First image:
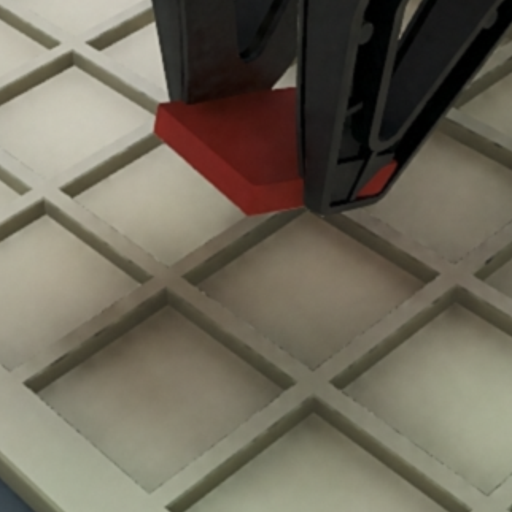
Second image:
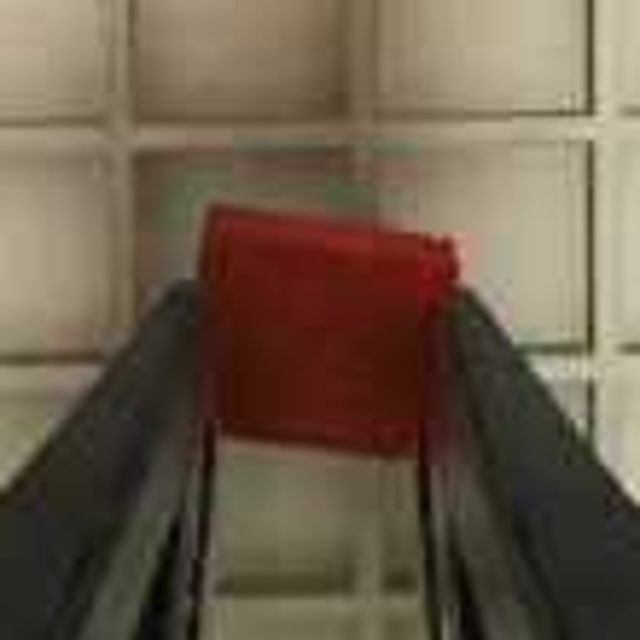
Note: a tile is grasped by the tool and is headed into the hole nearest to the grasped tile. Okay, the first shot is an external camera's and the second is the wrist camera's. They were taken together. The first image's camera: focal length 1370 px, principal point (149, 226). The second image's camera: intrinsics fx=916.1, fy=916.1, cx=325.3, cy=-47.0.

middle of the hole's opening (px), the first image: (309, 275)
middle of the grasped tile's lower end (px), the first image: (270, 162)
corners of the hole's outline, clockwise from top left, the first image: (182, 276), (307, 193), (439, 274), (312, 370)
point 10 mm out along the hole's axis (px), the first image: (309, 224)
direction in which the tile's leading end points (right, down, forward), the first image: [-0.15, 0.85, 0.50]
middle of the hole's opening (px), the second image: (243, 255)
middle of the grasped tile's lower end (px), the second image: (311, 318)
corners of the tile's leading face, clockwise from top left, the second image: (208, 199), (456, 236), (405, 426), (176, 395)
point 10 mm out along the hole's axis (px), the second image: (236, 288)
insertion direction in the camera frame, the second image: [-0.01, -0.04, 1.00]
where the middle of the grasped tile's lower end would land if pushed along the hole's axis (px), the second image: (312, 259)
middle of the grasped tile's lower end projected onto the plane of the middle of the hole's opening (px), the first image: (272, 246)
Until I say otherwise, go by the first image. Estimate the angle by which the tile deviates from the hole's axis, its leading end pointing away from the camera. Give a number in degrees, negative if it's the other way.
-12
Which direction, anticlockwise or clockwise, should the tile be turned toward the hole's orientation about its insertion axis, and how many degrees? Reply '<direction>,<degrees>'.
anticlockwise,11
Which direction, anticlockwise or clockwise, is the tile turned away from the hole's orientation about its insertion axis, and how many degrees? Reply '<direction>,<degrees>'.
clockwise,11
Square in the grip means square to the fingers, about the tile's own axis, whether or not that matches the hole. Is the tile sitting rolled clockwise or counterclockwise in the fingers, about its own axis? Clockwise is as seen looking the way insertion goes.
clockwise
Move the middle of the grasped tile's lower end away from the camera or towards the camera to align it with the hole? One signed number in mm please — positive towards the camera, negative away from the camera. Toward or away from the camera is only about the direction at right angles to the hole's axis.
6
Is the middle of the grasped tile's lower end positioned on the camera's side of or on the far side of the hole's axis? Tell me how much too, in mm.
far side, 6 mm
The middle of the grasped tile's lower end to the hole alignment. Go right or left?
right
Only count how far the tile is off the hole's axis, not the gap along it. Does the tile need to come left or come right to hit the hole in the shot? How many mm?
Right, 5 mm
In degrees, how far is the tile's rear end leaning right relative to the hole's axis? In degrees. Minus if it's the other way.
12
